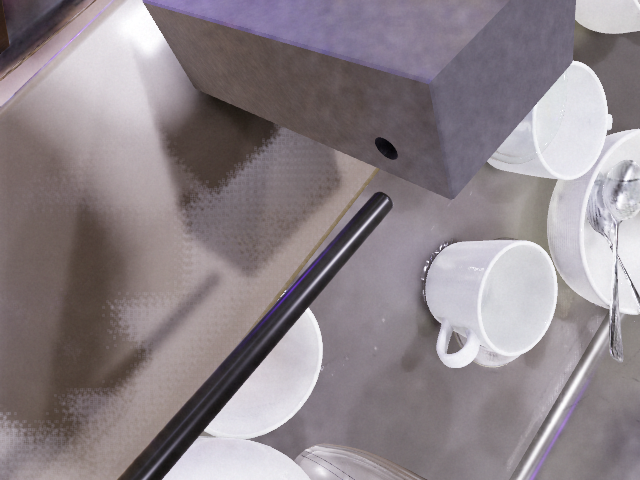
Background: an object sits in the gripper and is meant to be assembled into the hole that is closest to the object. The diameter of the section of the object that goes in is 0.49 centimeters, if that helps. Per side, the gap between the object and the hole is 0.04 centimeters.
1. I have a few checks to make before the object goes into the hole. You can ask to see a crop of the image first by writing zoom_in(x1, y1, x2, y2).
zoom_in(240, 100, 470, 330)
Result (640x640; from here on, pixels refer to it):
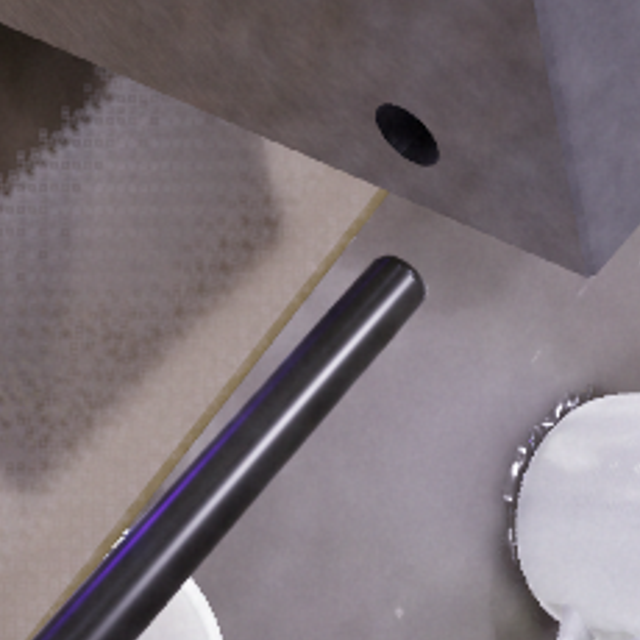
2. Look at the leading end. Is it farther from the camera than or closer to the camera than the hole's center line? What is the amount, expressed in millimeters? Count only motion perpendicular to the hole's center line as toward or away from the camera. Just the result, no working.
0.0 mm
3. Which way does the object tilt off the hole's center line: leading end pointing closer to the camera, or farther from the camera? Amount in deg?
Closer, 1 degree
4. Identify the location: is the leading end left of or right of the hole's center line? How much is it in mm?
Right, 6.5 mm
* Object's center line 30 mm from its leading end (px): [119, 600]
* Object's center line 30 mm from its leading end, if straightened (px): [112, 591]
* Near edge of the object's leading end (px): [416, 262]
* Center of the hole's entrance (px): [406, 135]
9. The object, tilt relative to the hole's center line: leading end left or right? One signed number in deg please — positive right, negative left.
-1
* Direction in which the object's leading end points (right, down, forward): [0.64, -0.72, 0.26]
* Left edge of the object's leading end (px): [382, 249]
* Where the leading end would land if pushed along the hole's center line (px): [474, 198]
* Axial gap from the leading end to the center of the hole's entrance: 7.6 mm
